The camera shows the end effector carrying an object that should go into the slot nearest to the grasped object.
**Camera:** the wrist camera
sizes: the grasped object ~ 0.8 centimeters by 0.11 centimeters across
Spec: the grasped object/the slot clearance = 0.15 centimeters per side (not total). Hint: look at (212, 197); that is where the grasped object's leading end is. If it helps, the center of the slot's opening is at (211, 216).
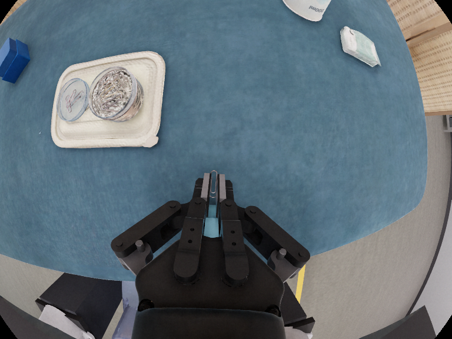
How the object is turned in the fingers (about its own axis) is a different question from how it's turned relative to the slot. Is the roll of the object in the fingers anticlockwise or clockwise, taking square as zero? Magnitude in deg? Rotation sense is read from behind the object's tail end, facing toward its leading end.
Unclear from this view: somewhere between 31.0 deg clockwise and 28.0 deg anticlockwise. I'd look again from closer, or from another side.

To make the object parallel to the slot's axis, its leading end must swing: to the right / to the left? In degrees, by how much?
left, 0.1 deg

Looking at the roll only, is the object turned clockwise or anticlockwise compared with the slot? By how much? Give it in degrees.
Unclear from this view: somewhere between 40.0 deg clockwise and 18.0 deg anticlockwise. I'd look again from closer, or from another side.

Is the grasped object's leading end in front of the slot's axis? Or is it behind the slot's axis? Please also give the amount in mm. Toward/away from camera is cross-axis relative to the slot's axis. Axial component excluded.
Unclear from this view: somewhere between 3.0 mm in front and 10.0 mm behind. A closer look or another angle would help.
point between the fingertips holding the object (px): (213, 185)
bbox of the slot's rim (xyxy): [206, 215, 216, 217]
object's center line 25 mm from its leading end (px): (214, 173)
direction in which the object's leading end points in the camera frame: [-0.08, 0.98, 0.20]
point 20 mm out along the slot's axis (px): (212, 196)
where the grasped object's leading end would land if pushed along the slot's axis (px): (211, 214)
